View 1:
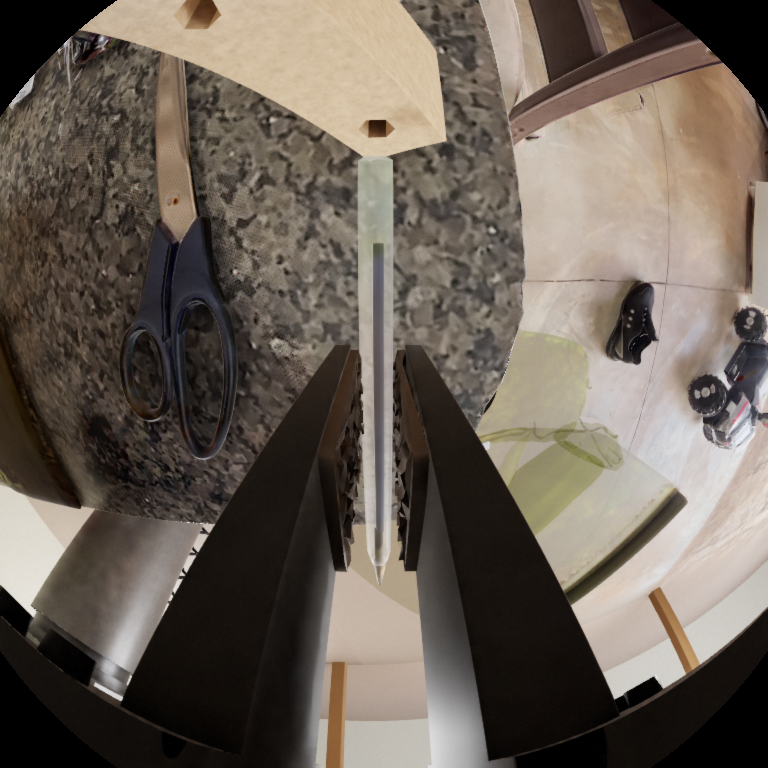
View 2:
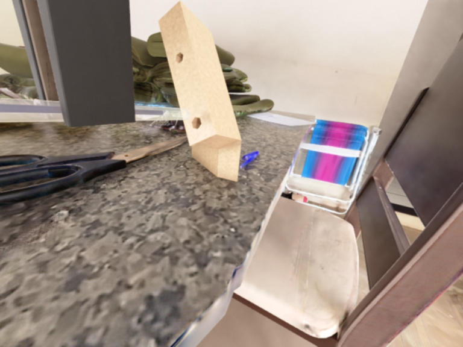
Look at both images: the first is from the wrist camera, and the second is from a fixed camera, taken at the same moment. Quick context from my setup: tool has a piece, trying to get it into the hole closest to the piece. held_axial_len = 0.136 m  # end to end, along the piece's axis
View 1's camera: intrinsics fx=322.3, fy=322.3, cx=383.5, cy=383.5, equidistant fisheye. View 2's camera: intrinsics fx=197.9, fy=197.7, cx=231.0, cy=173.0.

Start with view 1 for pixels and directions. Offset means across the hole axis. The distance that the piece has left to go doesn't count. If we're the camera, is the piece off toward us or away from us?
toward us
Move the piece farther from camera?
Yes
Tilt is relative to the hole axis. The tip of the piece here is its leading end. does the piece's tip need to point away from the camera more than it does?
yes
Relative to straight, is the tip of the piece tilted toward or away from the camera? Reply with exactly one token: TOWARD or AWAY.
TOWARD
